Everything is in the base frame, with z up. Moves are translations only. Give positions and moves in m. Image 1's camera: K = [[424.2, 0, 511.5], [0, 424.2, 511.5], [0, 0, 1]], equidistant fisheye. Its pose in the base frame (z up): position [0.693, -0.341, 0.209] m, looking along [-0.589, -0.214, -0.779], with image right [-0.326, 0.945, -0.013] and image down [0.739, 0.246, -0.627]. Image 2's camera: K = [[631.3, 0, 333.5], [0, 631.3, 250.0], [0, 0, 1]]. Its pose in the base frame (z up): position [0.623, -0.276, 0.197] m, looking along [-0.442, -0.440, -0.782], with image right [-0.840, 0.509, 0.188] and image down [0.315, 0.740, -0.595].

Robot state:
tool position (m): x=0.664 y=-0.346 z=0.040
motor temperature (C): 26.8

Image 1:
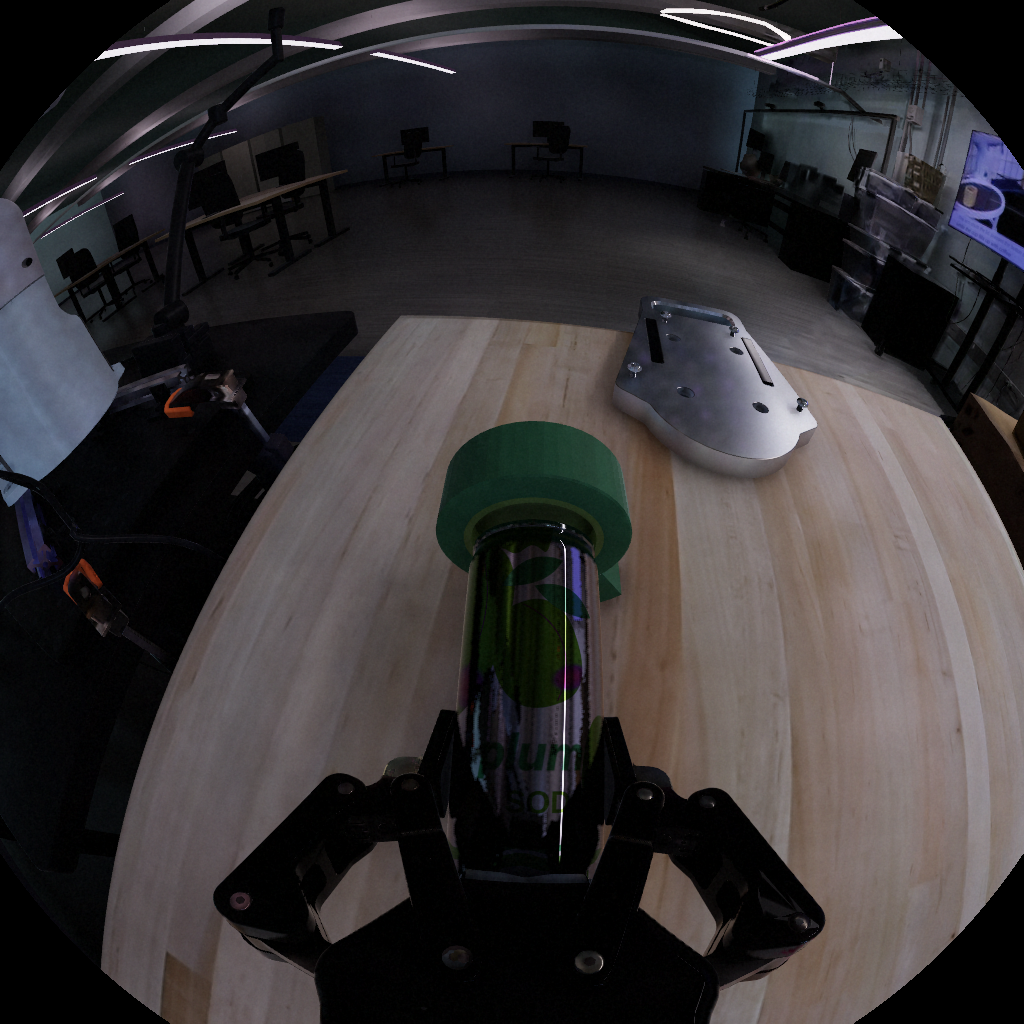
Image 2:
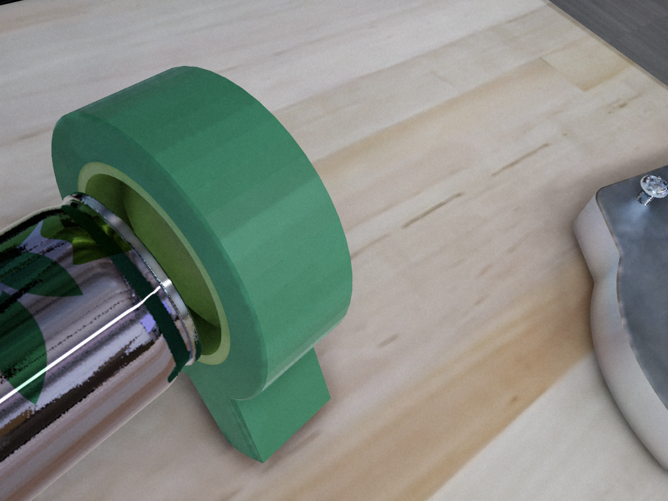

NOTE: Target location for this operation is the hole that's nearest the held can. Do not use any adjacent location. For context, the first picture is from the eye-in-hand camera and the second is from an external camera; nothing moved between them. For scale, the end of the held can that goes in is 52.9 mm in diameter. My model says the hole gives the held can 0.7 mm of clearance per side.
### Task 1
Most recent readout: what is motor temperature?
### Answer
26.8 C
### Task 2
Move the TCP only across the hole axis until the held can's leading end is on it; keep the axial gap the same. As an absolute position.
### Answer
x=0.664 y=-0.346 z=0.040
